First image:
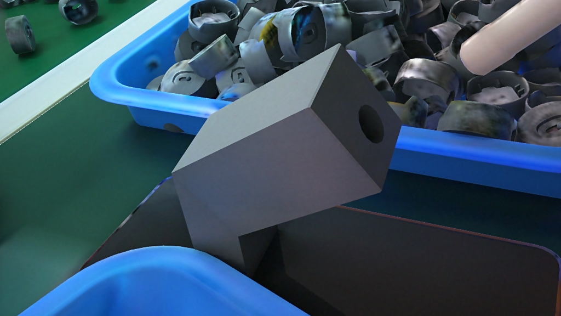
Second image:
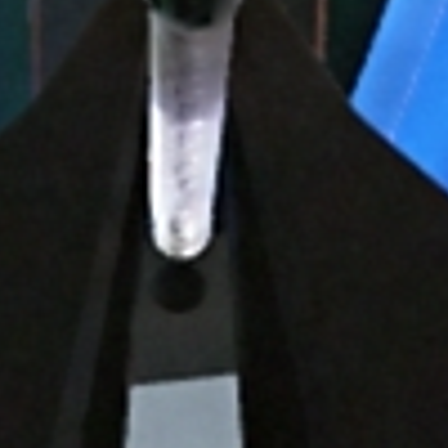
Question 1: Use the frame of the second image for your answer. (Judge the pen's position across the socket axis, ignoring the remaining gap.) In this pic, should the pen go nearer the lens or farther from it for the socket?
Farther
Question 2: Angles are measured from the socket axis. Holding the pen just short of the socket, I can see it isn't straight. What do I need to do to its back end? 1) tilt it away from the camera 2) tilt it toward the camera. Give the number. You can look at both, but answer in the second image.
1
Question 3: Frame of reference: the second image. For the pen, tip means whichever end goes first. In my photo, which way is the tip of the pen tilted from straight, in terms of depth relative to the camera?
Away from the camera
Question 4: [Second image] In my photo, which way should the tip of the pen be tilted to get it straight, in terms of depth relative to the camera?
Toward the camera
